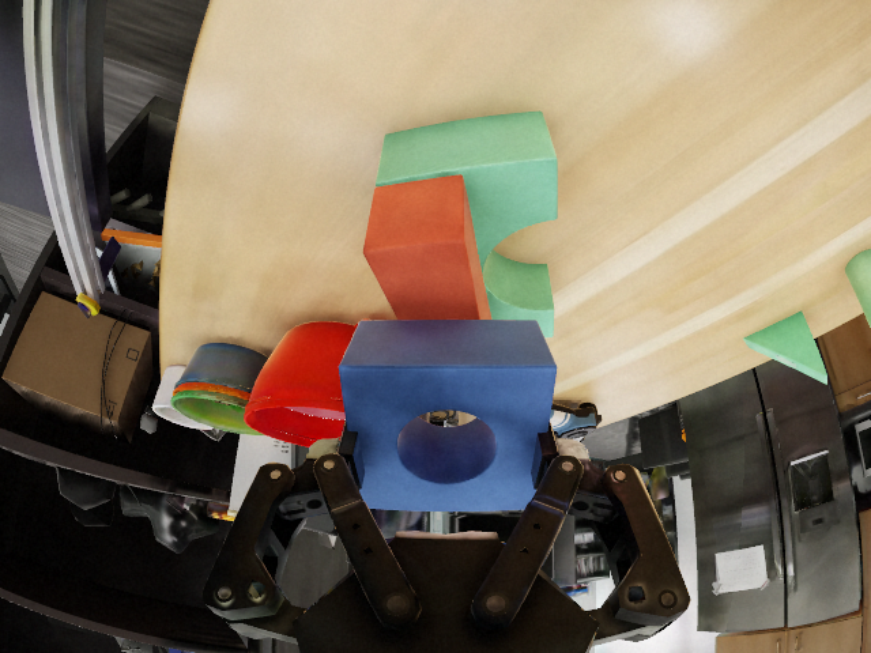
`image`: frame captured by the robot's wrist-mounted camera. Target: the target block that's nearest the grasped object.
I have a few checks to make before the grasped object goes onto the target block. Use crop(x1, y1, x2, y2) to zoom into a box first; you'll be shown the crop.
crop(220, 0, 660, 440)
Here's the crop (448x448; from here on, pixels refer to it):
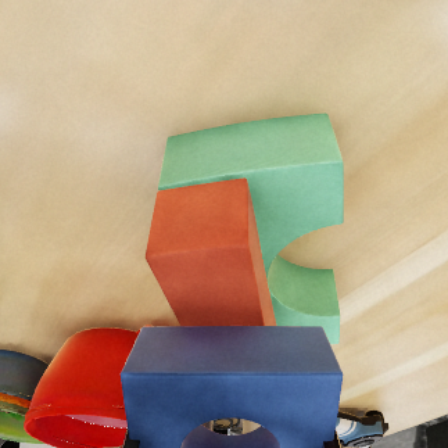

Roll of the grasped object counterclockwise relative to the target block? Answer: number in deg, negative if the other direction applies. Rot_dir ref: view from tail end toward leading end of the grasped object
-11

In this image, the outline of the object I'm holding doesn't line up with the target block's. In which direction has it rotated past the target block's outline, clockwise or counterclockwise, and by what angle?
Clockwise, 11°.

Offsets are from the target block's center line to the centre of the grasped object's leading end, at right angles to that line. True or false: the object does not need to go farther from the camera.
False

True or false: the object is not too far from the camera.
True

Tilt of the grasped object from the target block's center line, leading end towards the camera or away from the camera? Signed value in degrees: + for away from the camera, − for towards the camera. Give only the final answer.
34

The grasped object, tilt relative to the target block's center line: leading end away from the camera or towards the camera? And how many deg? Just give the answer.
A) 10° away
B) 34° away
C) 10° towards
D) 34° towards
B

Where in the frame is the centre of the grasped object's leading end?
[232, 402]

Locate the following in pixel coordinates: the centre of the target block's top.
[233, 352]

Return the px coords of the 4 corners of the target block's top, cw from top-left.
[141, 260], [247, 245], [284, 403], [226, 407]

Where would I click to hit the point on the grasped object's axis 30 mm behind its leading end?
[232, 445]

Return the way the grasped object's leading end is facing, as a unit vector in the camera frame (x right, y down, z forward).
[0.03, -0.43, 0.90]

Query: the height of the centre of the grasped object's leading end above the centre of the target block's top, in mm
27.7 mm

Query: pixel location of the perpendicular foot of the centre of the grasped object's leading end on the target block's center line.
[233, 406]

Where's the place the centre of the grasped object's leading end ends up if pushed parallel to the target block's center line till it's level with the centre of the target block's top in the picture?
[232, 347]
